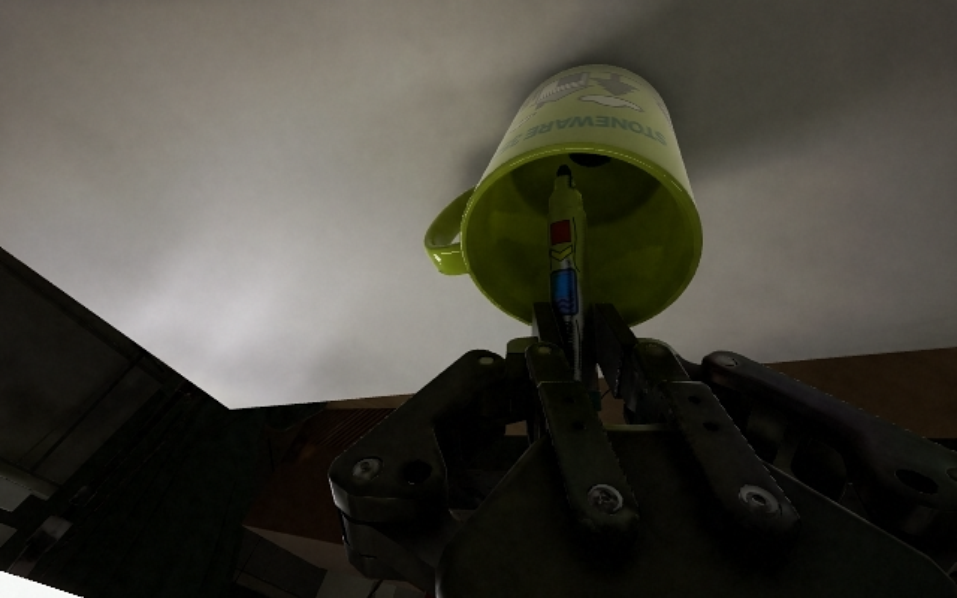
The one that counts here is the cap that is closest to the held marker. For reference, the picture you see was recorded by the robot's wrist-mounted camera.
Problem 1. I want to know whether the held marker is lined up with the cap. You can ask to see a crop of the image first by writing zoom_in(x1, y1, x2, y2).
zoom_in(490, 100, 640, 250)
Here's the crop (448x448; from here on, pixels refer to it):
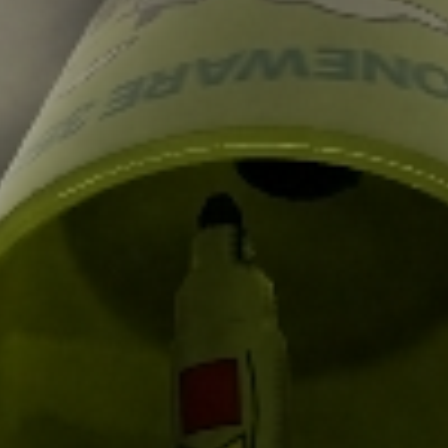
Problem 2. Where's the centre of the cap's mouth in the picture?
[293, 168]
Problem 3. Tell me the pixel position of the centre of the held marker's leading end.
[218, 196]
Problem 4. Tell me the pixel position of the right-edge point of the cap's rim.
[344, 177]
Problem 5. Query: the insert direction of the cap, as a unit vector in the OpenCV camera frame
[0.26, -0.95, 0.16]
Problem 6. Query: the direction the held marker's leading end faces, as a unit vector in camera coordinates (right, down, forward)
[0.00, -0.98, 0.22]
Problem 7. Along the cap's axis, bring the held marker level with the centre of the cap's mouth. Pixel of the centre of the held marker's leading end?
[225, 167]
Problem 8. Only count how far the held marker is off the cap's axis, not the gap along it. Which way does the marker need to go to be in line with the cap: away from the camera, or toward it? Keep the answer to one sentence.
It needs to go toward the camera.
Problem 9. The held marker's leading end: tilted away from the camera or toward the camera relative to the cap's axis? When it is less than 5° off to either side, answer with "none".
none
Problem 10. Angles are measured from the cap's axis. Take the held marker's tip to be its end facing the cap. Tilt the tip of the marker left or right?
Right
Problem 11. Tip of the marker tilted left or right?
Left
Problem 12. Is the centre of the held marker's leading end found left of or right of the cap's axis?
Left
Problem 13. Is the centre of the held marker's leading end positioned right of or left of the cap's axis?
Left
